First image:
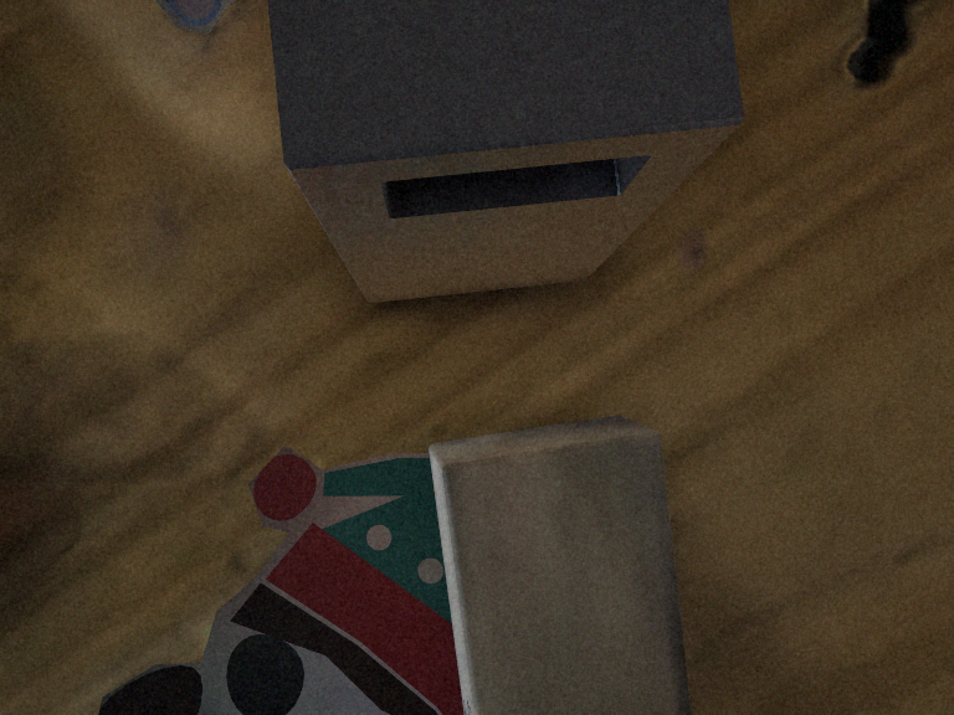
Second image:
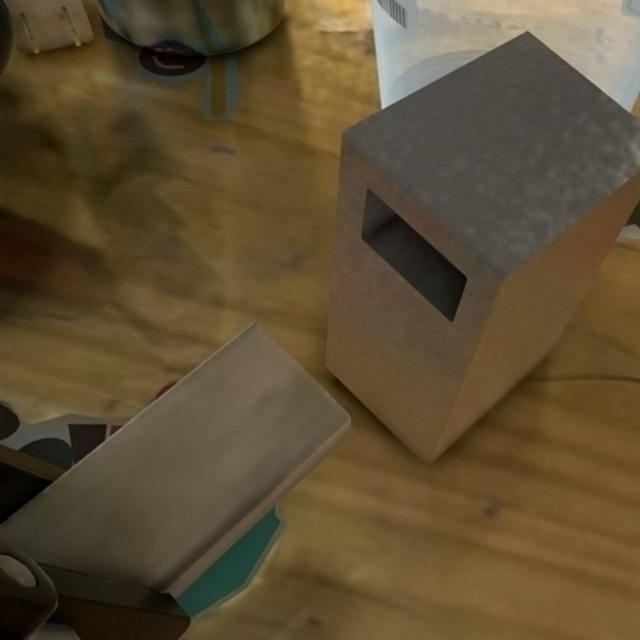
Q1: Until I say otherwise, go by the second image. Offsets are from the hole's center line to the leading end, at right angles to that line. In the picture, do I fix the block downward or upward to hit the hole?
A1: Fix it upward in the picture.
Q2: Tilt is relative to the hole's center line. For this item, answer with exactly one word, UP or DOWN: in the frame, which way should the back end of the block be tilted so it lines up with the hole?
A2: UP
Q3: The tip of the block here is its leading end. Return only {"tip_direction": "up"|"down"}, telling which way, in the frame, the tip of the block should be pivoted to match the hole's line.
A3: {"tip_direction": "down"}
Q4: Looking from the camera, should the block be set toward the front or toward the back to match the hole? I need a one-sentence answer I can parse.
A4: It should be set toward the front.
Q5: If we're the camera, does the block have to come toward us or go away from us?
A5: toward us
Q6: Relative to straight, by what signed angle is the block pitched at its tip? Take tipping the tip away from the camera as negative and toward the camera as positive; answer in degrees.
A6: +8.2°
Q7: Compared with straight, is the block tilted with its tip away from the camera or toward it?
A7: It's tilted with its tip toward the camera.
